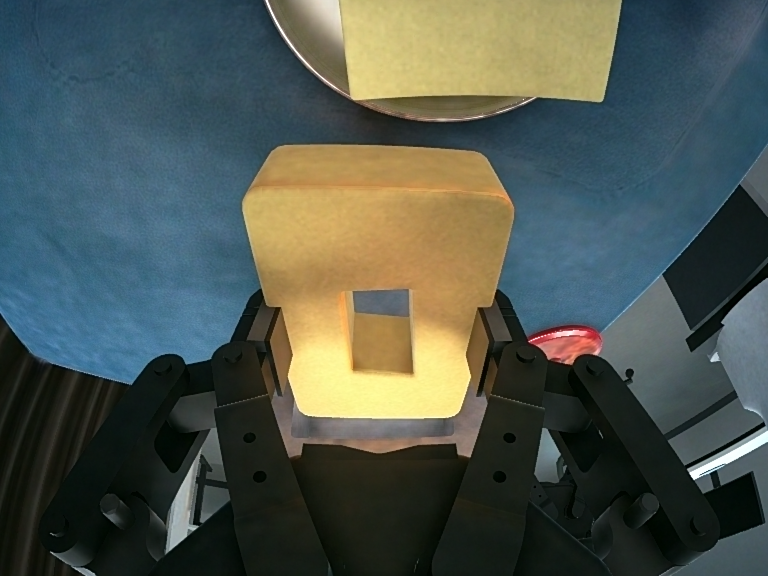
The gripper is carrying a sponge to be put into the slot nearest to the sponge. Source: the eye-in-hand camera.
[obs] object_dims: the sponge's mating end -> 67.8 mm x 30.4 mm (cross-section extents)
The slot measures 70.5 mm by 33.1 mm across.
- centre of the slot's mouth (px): [371, 403]
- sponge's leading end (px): [377, 390]
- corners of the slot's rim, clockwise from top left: [297, 371], [448, 368], [454, 435], [290, 437]
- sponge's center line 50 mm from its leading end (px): [382, 309]
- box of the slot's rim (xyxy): [290, 368, 454, 437]
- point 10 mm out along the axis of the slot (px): [370, 394]
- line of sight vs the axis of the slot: 24°
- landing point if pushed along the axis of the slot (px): [378, 394]
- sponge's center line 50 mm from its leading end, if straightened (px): [370, 325]
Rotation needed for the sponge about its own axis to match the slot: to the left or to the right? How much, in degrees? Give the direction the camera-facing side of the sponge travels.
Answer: 0°
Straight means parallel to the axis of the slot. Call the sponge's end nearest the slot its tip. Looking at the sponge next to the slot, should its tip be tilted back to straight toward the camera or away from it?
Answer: Its tip should be tilted back away from the camera.
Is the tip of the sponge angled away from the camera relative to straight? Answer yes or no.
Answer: no
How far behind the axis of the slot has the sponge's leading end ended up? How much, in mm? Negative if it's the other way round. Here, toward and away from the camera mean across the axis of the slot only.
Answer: 4.1
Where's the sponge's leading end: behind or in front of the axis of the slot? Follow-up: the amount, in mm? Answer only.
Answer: behind, 4.1 mm
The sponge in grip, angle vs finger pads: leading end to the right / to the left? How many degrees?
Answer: left, 2°
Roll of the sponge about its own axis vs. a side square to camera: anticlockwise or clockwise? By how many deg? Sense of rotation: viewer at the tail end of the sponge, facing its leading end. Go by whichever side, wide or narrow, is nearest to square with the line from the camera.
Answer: anticlockwise, 2°
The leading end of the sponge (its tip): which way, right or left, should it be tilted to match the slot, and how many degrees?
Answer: Right, 6°
